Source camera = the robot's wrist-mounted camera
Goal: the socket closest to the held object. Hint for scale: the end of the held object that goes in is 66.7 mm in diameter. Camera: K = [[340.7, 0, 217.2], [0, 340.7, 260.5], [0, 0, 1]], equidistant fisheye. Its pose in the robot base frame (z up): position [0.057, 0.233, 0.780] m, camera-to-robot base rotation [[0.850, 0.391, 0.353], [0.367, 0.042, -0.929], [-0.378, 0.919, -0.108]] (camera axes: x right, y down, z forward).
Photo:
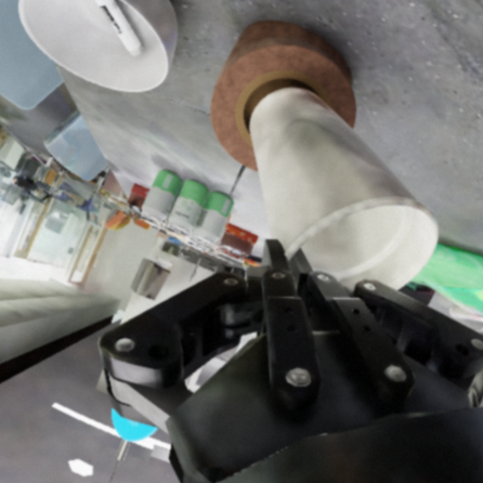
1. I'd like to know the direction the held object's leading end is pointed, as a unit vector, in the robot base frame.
[-0.18, -0.65, -0.74]

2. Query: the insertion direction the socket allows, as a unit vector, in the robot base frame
[0.00, -0.61, -0.79]

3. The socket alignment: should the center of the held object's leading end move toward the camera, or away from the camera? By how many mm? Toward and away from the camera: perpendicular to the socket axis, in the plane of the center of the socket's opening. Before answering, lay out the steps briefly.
Leading end at (289, 122), socket at (284, 116)
Gap along the axis ≈ 17.9 mm
Pushed straight in, it lands at (286, 113)
Its miss has a component of 1.6 px toward the camera
Scale that way ≈ 1.05 px/mm
Offset = 1.6 / 1.05 = 1.5 mm
Answer: Away, 1.5 mm

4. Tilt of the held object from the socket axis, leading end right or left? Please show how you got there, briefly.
Leading end at (289, 122)
50 mm back along its center line: (308, 157)
If it were straight, that would be at (295, 154)
The difference has a component of 11.5 px right
At about 1.43 px/mm, that's 11.5 / 1.43 = 8.0 mm
Its rear end leans asin(8.0 / 50) = 9° that way, so its leading end points left
Answer: Left

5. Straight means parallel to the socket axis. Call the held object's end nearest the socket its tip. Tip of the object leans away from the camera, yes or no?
No

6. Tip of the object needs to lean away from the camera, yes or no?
Yes
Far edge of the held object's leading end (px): (295, 154)
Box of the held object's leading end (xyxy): [249, 86, 326, 155]
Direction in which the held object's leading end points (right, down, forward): [-0.11, -0.78, 0.62]
